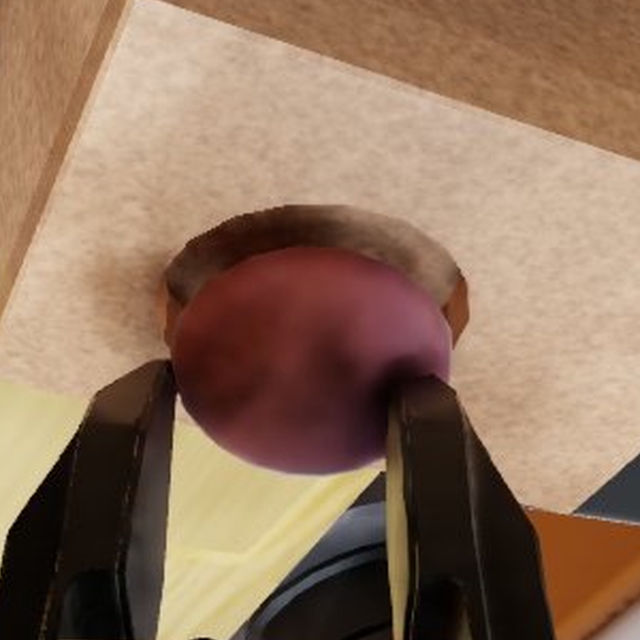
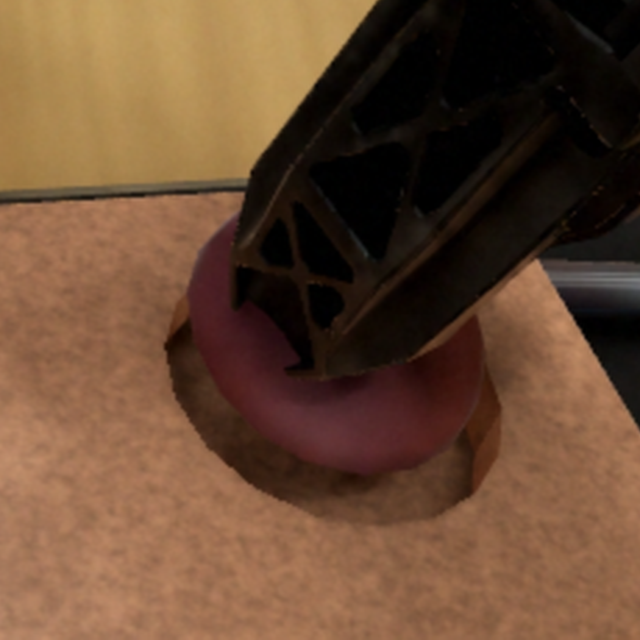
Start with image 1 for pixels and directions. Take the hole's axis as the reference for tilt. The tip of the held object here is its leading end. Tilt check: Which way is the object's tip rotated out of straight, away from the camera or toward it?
The tip is rotated 9° away from the camera.
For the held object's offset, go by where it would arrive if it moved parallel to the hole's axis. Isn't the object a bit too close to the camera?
No
